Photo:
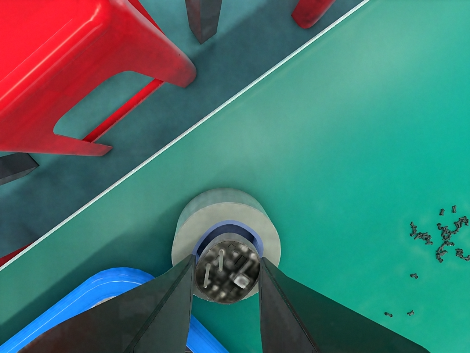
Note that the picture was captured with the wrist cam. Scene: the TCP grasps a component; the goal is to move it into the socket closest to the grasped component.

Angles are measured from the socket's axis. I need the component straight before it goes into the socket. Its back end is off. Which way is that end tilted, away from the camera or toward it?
Toward the camera.
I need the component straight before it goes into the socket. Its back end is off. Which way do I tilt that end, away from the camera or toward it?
Away from the camera.
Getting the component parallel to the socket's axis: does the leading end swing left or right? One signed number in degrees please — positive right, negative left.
-4
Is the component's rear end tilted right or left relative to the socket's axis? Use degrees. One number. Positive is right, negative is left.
-4
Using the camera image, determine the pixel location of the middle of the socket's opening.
(227, 255)
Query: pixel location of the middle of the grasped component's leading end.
(228, 261)
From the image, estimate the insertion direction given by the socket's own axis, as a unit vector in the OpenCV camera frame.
[-0.11, -0.22, 0.97]
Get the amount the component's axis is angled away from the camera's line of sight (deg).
25 degrees
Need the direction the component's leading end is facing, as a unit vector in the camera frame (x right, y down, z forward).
[-0.02, -0.14, 0.99]
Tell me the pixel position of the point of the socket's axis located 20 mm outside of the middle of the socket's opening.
(231, 280)
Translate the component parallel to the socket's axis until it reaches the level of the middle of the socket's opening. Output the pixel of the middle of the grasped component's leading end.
(227, 256)
